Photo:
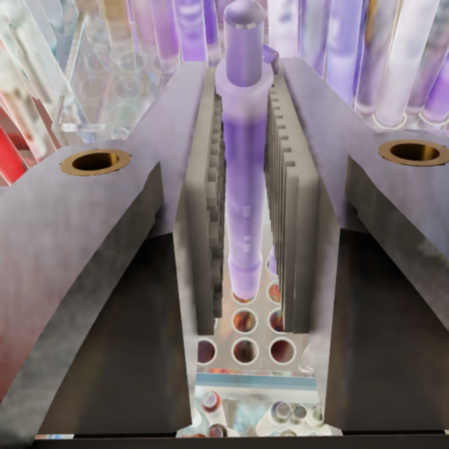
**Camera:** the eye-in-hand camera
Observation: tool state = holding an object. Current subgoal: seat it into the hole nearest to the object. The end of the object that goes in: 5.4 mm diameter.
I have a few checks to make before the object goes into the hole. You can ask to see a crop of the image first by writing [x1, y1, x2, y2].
[200, 270, 320, 390]
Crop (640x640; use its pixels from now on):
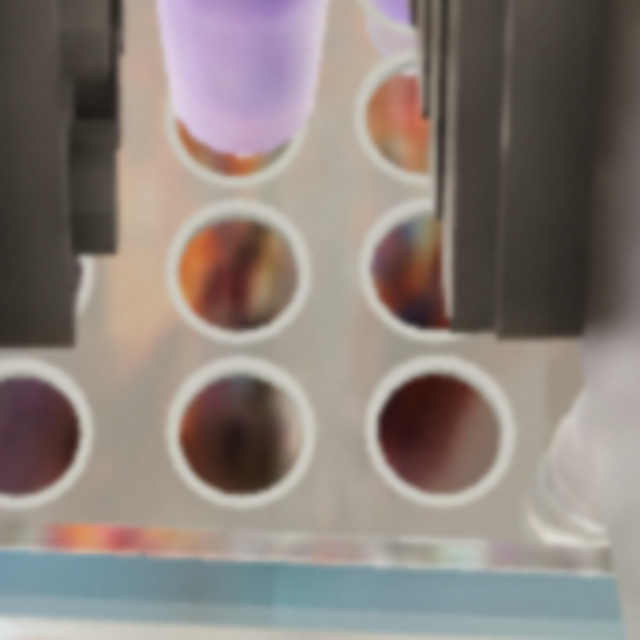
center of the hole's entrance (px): (238, 270)
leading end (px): (243, 148)
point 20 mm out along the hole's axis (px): (237, 214)
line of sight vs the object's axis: 16 deg
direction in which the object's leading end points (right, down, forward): [0.04, 0.42, 0.91]
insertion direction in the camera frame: [0.04, 0.42, 0.91]
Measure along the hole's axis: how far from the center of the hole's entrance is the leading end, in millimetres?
Unclear when looking along the axis: probably 35 to 63 mm. A look from the side would settle it.
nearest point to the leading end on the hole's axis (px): (236, 97)
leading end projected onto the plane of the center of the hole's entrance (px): (243, 313)
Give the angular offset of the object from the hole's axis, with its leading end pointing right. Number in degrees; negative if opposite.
0
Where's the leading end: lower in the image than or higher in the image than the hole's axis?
lower
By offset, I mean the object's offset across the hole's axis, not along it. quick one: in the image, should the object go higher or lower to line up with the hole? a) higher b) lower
a
